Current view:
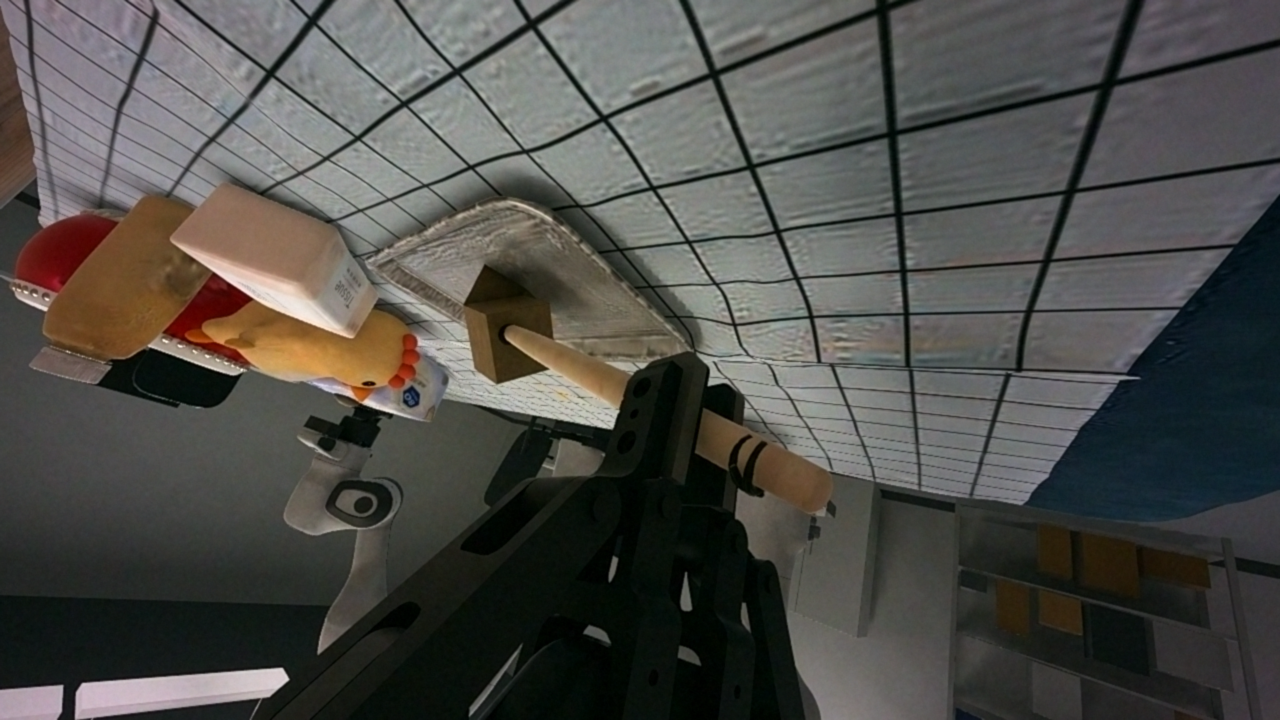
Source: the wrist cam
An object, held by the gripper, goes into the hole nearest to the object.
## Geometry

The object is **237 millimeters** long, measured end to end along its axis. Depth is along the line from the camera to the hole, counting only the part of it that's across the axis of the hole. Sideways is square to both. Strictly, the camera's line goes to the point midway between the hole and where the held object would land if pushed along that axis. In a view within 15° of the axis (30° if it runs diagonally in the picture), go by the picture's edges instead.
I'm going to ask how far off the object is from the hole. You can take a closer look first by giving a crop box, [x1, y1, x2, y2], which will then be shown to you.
[470, 280, 570, 380]
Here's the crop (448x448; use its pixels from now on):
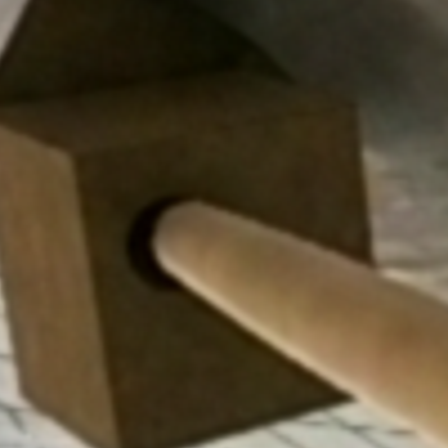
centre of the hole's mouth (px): x=175, y=243
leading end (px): x=191, y=238
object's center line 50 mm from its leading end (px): x=294, y=291
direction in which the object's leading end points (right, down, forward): [-0.52, -0.19, 0.83]
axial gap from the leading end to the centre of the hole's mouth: 4.0 mm
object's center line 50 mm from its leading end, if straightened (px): x=350, y=311
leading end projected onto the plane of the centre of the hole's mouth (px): x=180, y=233
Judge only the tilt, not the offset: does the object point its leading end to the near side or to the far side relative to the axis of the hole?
far side
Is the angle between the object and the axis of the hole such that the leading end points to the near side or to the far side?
far side
